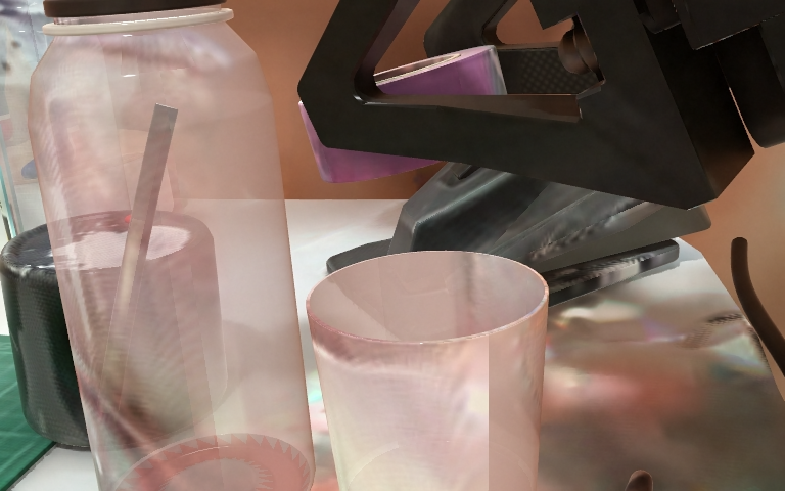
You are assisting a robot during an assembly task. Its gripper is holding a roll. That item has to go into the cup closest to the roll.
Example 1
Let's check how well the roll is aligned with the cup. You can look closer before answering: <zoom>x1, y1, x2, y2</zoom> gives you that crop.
<zoom>190, 31, 650, 491</zoom>
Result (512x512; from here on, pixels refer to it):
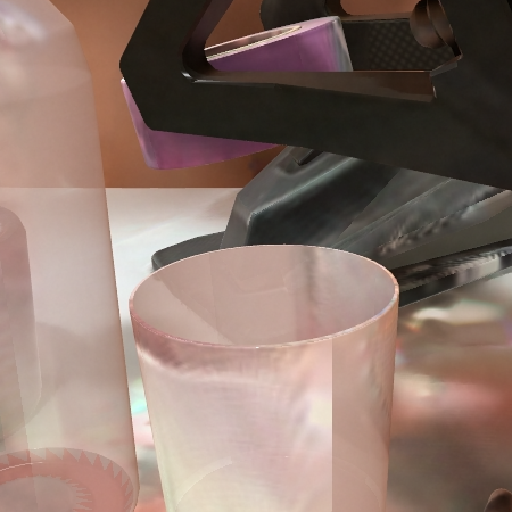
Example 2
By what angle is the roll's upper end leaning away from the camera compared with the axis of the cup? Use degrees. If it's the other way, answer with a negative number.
3.6
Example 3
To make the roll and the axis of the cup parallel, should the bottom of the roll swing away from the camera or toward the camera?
away
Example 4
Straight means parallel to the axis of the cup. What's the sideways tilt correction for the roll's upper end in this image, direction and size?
Right, 12.1°
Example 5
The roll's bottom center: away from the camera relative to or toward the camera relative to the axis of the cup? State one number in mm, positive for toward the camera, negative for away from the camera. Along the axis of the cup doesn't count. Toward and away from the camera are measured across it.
1.1
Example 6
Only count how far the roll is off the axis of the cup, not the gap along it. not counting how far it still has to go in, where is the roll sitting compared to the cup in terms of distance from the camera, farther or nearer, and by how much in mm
nearer, 1.1 mm
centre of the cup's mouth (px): (262, 289)
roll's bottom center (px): (252, 134)
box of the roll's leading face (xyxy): [147, 101, 360, 170]
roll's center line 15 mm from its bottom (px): (231, 58)
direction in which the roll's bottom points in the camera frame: [0.28, 0.93, 0.25]
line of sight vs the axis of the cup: 68.0°
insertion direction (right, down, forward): [0.07, 0.94, 0.32]
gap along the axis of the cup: 32.6 mm
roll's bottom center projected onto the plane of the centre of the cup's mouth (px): (262, 291)
